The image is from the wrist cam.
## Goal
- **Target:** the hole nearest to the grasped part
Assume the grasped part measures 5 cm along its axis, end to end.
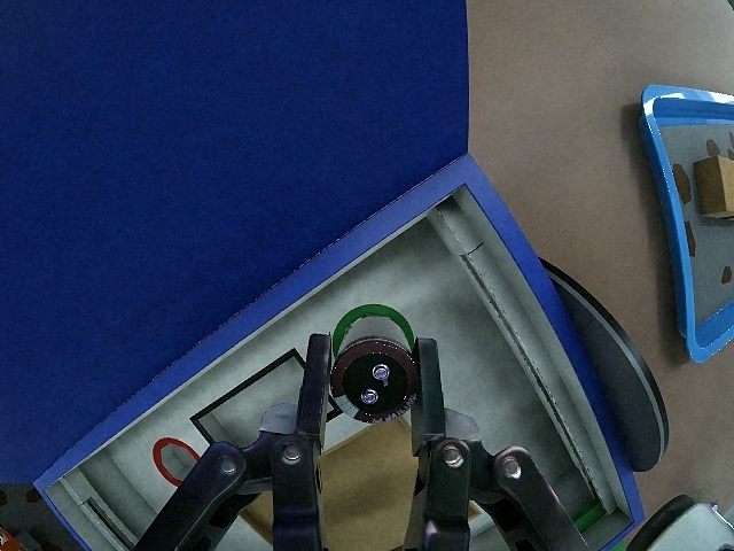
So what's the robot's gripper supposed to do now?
Swing the grasped part's back end 2.2 deg up in the image, pivoting on its leading end. Shift the grasped part 4.0 mm down in the image. Then push it straight in.
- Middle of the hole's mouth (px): (373, 344)
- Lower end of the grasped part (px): (374, 347)
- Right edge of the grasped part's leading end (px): (407, 347)
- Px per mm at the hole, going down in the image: 1.8
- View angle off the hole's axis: 13.4 deg
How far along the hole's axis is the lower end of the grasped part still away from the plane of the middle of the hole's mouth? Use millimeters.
Hard to tell from nearly end-on: probably 10 to 29 mm. A side view would settle it.
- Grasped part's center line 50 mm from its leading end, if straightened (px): (379, 384)
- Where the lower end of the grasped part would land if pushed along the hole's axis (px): (373, 337)
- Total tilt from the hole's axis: 2.6 deg
